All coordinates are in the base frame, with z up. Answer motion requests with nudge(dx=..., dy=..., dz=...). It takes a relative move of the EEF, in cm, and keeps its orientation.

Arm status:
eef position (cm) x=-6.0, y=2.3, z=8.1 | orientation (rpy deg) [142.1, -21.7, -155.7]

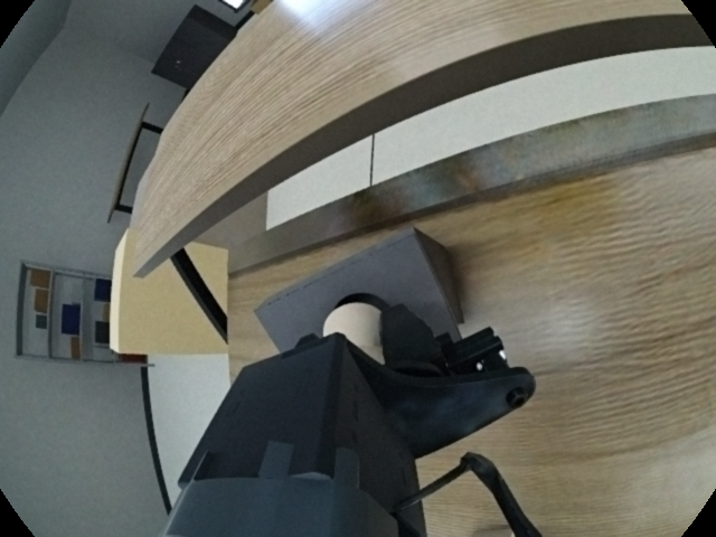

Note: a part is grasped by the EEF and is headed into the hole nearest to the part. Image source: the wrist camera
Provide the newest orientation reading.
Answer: [142.1, -21.7, -155.7]
